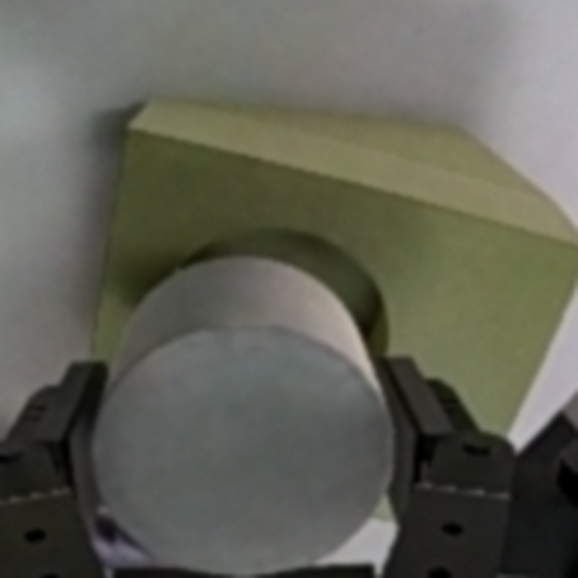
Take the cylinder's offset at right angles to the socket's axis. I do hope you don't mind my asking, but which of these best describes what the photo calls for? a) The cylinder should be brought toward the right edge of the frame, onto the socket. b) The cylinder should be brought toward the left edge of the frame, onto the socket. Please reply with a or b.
a
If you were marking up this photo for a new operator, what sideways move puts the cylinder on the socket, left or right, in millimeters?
Right, 6 mm
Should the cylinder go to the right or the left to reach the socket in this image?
The right
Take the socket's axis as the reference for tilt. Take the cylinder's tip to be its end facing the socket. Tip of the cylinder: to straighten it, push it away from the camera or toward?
Toward
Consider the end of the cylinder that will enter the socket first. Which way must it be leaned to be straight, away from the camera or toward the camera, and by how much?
Toward the camera, 7.2°
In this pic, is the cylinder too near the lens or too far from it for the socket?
Too far
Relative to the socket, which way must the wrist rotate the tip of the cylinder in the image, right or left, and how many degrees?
Right, 5.3 degrees
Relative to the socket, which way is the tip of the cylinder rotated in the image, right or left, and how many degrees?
Left, 5.3 degrees
